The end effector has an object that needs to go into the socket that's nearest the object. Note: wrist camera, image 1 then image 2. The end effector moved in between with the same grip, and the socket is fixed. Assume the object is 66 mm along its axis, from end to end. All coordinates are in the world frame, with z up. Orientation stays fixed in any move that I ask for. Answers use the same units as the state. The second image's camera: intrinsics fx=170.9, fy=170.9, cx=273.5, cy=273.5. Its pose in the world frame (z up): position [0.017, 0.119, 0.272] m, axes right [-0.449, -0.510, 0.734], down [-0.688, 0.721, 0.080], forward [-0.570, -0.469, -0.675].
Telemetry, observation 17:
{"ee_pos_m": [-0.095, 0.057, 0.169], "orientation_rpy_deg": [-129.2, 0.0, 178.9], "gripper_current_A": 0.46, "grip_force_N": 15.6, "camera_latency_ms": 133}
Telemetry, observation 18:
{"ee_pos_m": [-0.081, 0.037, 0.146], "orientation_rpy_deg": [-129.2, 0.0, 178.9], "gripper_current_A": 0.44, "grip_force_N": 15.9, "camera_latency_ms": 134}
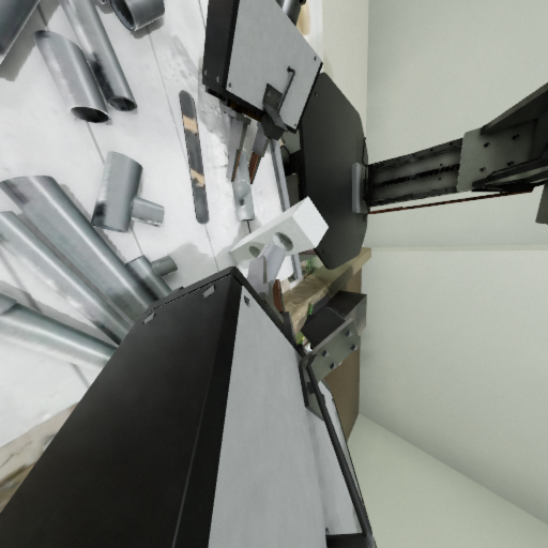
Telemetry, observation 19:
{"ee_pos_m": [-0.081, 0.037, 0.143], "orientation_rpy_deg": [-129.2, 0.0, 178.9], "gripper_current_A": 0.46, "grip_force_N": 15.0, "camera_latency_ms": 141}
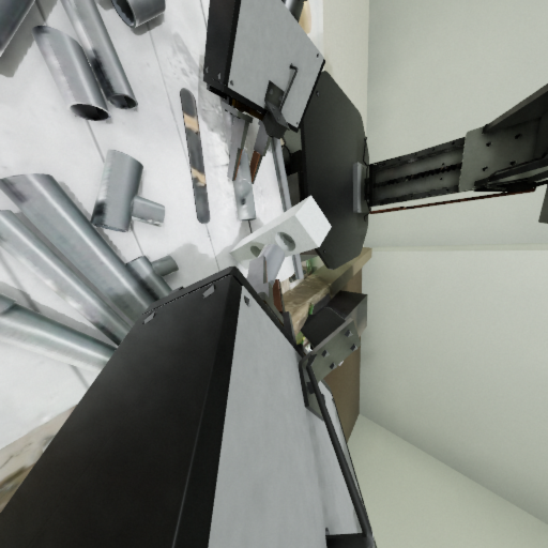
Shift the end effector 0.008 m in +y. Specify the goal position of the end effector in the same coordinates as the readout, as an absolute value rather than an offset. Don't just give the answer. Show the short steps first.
Now at [-0.081, 0.037, 0.143]
Move by [0.000, 0.008, 0.000]
x: -0.081 + 0.000 = -0.081
y: 0.037 + 0.008 = 0.045
z: 0.143 + 0.000 = 0.143
Answer: [-0.081, 0.045, 0.143]
